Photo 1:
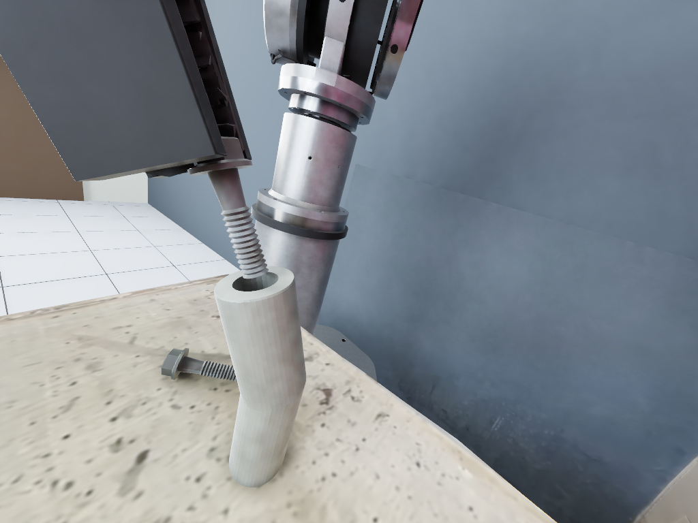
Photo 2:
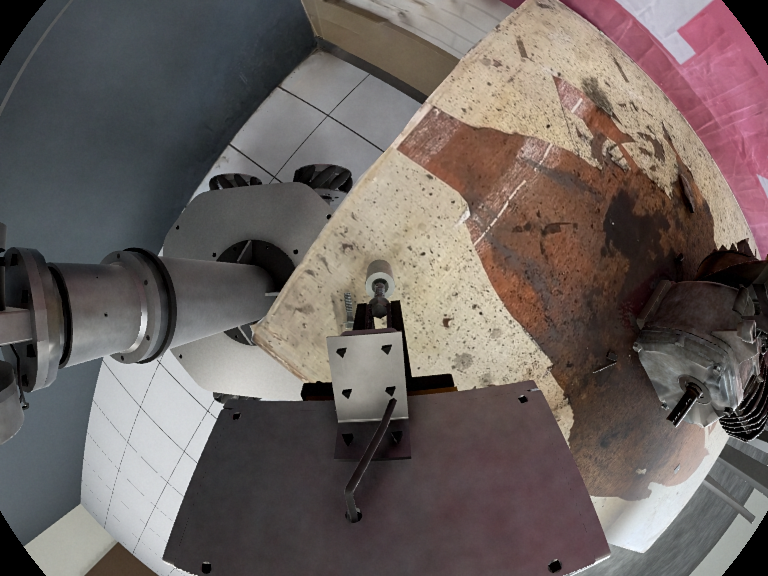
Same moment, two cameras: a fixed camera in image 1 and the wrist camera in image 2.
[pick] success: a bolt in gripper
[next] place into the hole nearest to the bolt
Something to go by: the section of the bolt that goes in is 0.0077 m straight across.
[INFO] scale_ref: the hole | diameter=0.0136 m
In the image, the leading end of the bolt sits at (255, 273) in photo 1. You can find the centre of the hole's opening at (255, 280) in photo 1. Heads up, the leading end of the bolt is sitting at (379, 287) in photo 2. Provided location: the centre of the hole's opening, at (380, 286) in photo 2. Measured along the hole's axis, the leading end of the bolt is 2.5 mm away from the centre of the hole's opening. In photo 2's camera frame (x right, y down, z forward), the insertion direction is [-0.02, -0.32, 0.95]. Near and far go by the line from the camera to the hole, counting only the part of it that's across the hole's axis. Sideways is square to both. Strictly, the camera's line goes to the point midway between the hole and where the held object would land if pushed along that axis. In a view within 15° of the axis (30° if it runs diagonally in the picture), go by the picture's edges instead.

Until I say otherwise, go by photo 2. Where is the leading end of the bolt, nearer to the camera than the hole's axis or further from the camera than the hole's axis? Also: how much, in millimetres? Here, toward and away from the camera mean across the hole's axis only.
Nearer, 0.3 mm

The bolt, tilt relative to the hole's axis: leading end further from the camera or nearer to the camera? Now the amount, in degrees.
Nearer, 7.8°

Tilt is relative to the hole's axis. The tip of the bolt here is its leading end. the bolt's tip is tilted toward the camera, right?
yes
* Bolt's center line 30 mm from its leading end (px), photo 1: (222, 170)
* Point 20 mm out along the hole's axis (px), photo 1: (244, 216)
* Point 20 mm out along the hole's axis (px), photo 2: (380, 295)
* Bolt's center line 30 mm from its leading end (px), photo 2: (379, 306)
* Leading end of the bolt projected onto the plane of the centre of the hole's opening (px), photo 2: (379, 286)
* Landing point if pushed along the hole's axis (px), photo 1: (257, 280)

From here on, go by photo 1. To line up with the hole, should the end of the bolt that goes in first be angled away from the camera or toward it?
away

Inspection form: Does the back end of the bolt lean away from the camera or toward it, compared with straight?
The back end leans 4.0° away from the camera.
